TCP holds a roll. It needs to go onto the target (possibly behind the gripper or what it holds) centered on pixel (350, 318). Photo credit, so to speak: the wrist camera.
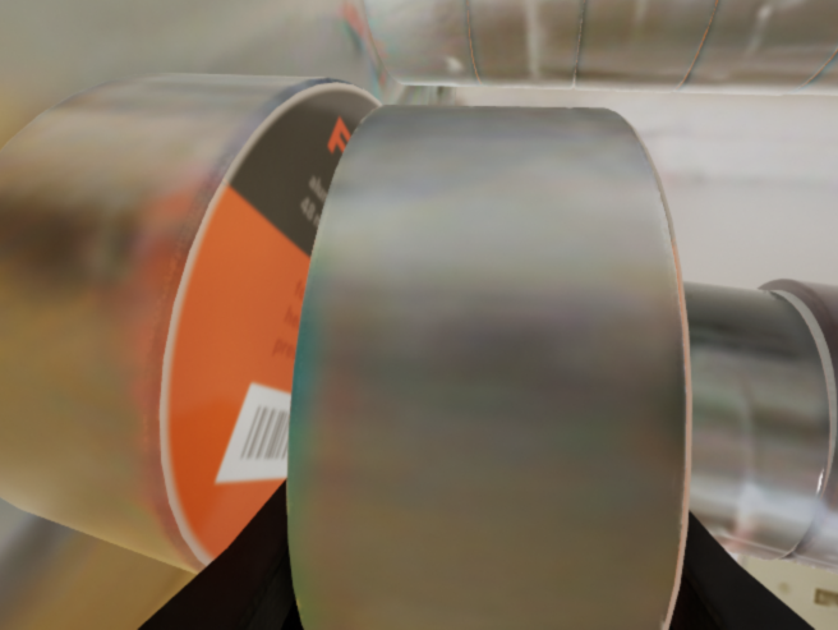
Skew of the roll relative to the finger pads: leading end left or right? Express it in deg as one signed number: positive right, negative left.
-86
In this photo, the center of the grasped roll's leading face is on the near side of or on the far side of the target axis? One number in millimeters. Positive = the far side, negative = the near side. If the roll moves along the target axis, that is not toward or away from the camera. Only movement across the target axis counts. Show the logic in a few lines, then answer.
Leading end at (386, 350), target at (350, 318)
Gap along the axis ≈ 12.6 mm
Pushed straight on, it lands at (345, 342)
Its miss has a component of 0.6 px to the near side
Scale that way ≈ 1.47 px/mm
Offset = 0.6 / 1.47 = 0.4 mm
Answer: -0.4
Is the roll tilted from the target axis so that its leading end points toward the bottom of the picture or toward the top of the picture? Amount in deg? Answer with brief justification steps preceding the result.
Leading end at (386, 350)
50 mm back along its center line: (570, 362)
If it were straight, that would be at (572, 386)
The difference has a component of 22.9 px toward the top of the picture
At about 3.96 px/mm, that's 22.9 / 3.96 = 5.8 mm
Its back end leans asin(5.8 / 50) = 7° that way, so its leading end points toward the bottom of the picture
Answer: 7° down
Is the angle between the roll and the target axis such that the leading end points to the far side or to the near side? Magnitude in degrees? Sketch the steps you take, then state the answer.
If it were straight, the roll would be seen about 71° from end-on
It's seen about 78° from end-on
Its back end leans 78 - 71 = 7° to the far side, so its leading end points to the near side
Answer: 7° to the near side
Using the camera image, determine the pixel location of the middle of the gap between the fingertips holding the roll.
(471, 444)
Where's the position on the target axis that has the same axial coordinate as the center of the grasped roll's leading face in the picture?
(391, 326)
